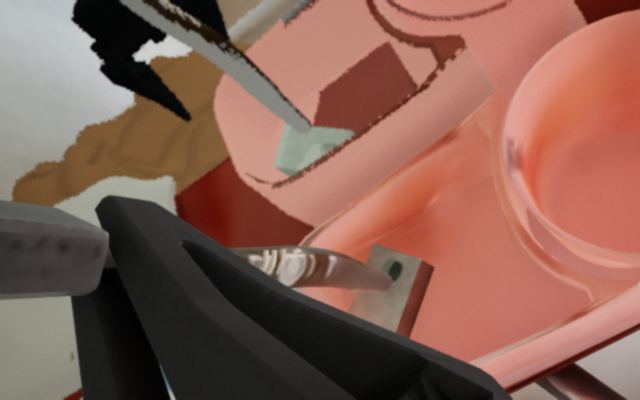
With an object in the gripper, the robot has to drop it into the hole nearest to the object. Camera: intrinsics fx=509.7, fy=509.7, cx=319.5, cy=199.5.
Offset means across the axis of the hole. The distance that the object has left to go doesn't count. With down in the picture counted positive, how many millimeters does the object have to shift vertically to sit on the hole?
-6.5 mm

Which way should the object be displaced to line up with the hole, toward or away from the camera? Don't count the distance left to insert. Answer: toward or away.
away

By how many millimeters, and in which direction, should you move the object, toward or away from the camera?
4.5 mm away from the camera

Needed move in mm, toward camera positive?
-4.5 mm

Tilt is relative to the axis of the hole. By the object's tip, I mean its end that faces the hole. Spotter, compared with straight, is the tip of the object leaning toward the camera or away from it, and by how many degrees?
Away from the camera, 3°

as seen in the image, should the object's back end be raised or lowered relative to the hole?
it should be raised.

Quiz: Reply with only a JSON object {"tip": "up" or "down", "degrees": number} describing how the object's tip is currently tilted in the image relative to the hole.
{"tip": "up", "degrees": 4}
